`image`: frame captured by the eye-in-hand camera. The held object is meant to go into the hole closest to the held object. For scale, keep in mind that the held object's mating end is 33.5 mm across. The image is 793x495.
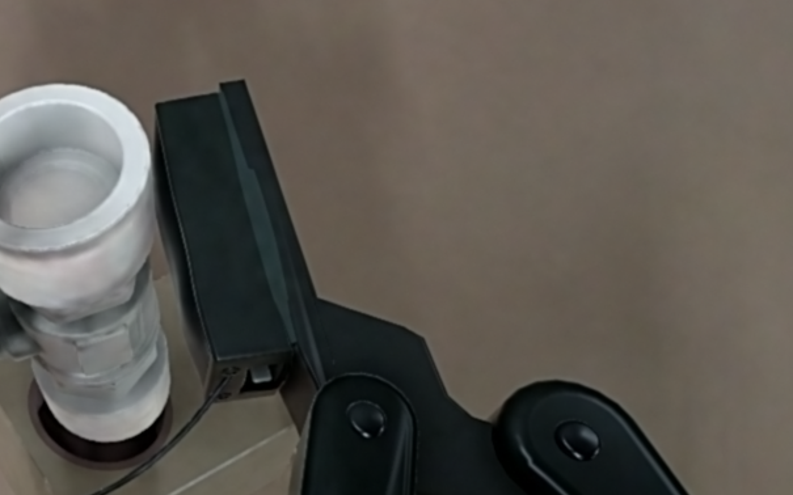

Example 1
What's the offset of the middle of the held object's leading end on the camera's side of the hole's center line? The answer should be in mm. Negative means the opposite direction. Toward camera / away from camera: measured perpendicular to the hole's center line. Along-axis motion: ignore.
0.5
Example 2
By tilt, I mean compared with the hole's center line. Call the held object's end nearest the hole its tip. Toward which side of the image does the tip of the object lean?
Right
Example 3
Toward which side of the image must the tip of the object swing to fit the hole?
Left
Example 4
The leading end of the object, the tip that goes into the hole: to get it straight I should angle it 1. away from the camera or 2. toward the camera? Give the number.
2
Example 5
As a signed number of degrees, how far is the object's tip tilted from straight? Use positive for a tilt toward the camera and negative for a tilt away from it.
-17°
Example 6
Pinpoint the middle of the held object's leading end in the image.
[105, 379]
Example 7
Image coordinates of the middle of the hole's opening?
[100, 403]
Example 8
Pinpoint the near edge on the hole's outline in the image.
[90, 461]
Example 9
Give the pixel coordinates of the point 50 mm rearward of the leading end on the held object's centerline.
[82, 296]
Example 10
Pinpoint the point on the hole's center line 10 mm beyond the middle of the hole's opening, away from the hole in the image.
[103, 382]
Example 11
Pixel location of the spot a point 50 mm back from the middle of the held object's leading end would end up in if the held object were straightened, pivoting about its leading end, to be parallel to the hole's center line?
[128, 246]
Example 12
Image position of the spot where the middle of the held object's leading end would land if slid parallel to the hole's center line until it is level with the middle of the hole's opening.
[101, 405]
